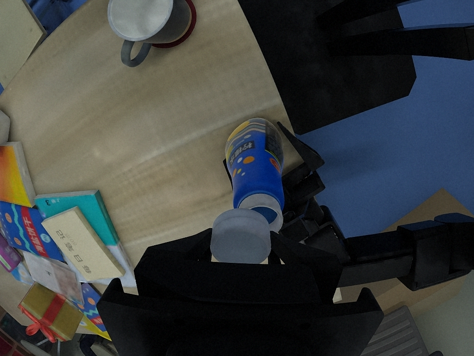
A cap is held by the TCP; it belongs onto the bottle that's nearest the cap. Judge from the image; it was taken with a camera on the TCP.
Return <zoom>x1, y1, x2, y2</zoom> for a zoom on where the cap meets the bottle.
<zoom>180, 170, 320, 310</zoom>
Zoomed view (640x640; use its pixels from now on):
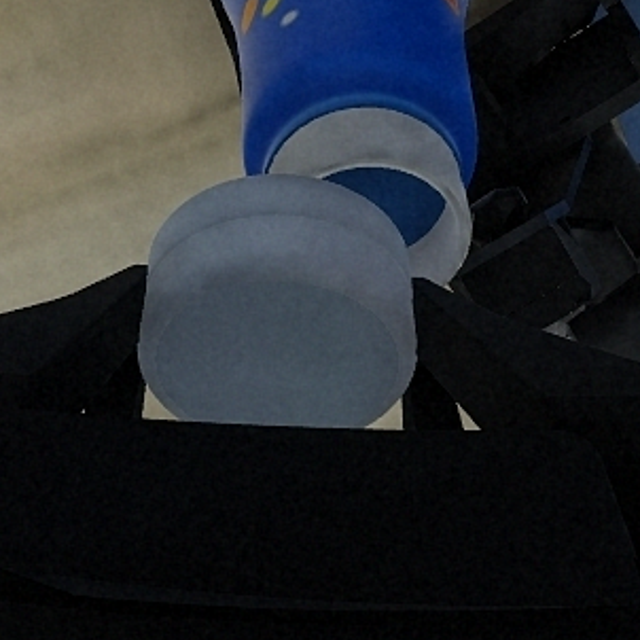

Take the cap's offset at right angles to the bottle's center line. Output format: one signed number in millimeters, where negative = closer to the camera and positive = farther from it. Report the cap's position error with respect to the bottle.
-2.8

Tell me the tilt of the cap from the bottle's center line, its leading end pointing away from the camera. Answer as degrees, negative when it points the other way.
-5
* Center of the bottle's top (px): (367, 242)
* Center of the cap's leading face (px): (278, 273)
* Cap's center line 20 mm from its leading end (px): (276, 367)
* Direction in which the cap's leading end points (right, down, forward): [0.03, -0.51, 0.86]
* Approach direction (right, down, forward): [0.03, -0.44, 0.90]
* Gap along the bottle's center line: 11.3 mm
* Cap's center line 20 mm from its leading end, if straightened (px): (276, 359)
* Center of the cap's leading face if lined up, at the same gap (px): (371, 285)
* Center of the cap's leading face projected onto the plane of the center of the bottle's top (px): (280, 231)
